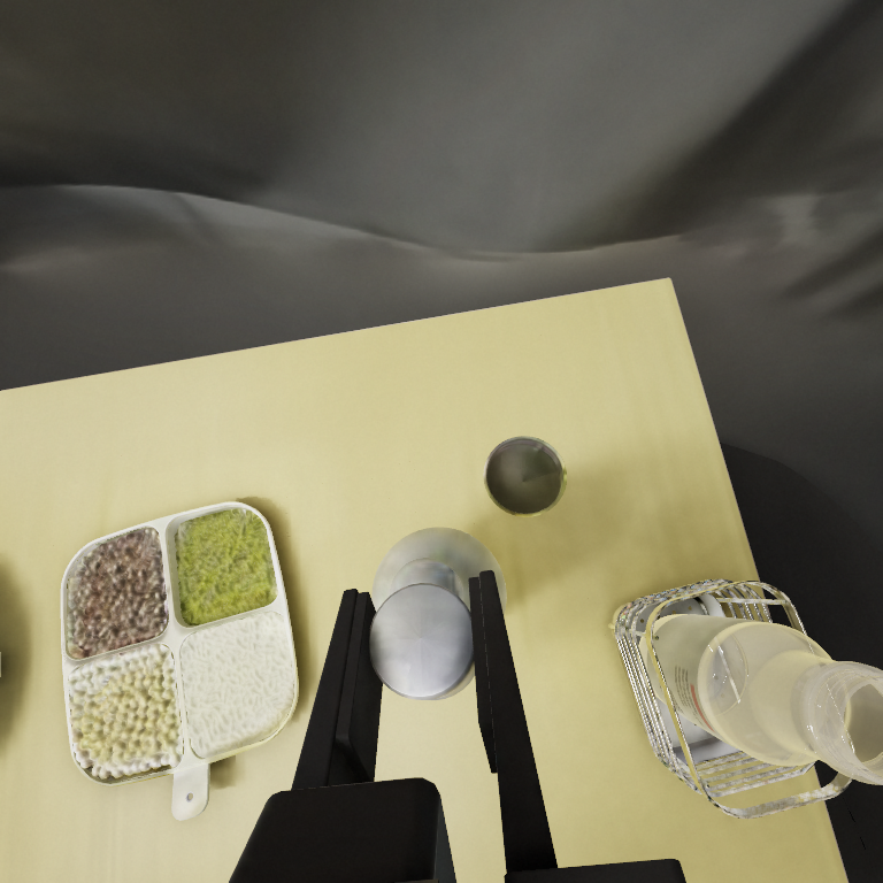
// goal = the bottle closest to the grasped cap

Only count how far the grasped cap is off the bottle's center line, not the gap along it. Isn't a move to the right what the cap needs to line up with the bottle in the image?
No
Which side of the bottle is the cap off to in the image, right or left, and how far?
Right, 6.8 mm
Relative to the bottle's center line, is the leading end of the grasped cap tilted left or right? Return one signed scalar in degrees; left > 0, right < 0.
-4
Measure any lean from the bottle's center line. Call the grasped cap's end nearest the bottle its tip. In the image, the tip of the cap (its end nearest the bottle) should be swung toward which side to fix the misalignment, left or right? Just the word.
left
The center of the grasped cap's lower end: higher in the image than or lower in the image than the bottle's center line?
lower
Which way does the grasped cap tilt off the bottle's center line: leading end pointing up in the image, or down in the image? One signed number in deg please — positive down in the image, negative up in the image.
10
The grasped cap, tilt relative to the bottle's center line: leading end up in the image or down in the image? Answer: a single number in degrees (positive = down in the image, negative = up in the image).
10
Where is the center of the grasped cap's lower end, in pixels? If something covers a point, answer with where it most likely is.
(434, 646)
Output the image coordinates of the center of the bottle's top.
(425, 594)
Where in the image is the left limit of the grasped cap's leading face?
(386, 646)
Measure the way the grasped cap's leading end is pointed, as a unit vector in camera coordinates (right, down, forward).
[0.14, 0.44, 0.89]
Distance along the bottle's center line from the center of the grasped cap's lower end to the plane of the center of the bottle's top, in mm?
Unclear from nearly end-on: about 25 to 46 mm. A side view would settle it.
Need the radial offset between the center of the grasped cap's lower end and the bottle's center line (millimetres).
16.1 mm
